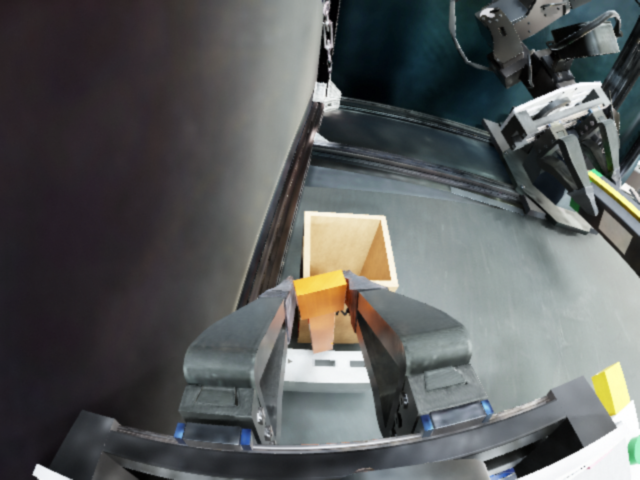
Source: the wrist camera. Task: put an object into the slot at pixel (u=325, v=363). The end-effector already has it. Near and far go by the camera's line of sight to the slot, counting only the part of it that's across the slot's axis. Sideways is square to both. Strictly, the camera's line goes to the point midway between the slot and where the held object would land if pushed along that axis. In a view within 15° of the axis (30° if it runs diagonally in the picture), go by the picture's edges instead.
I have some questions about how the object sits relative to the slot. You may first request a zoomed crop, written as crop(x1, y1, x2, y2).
crop(260, 290, 360, 390)
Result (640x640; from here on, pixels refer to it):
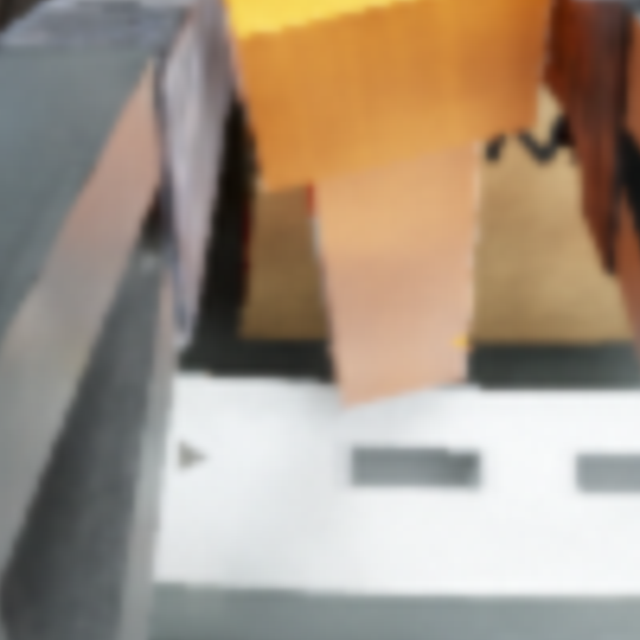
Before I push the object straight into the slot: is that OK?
No. Swing the object's back end 6 deg to the right, pivoting on its leading end. Twist it 16 deg clockwise, as seen from its back end. Shift the object 5 mm to the right and 8 mm nearer to the camera. Then slide it straight in.
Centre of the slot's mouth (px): (416, 468)
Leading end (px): (400, 378)
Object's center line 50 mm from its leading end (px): (393, 205)
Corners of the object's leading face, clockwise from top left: (334, 377), (457, 346), (467, 379), (343, 410)
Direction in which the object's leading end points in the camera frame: [0.02, 0.62, 0.78]
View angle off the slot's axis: 15 deg
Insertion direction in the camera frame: [-0.09, 0.61, 0.79]
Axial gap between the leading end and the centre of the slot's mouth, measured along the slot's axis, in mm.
Unclear at this size: roughly 0 to 18 mm. A closer look would help.
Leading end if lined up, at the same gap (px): (420, 460)
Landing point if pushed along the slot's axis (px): (397, 387)
